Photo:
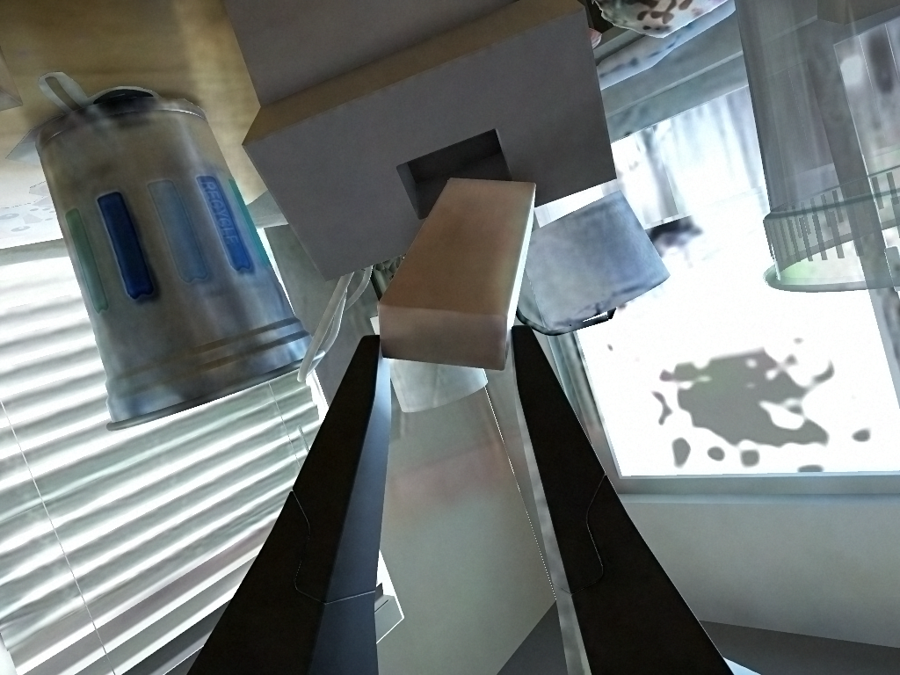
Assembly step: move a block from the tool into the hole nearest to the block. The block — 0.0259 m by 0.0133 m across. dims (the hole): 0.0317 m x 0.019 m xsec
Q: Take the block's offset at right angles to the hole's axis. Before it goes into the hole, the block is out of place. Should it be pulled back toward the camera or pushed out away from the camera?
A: Pulled back
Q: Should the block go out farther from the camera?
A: No
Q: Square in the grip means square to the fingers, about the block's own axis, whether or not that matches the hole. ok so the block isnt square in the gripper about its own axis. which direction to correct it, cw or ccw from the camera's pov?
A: ccw
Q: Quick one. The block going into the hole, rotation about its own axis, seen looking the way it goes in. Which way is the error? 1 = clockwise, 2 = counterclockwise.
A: 1
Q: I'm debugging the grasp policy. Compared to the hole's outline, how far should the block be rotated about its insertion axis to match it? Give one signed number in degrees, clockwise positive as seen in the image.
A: -19°
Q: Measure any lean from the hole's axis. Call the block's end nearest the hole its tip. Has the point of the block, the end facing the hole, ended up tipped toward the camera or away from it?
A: Away from it
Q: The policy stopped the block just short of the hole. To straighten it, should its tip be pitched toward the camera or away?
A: Its tip should be pitched toward the camera.
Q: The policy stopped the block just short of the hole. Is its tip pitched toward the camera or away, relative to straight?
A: Its tip is pitched away from the camera.
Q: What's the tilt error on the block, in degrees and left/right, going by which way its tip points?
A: 14° right
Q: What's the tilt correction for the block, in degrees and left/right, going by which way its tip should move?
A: 14° left
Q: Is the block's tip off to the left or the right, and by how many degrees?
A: The right, 14°
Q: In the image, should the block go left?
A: Yes
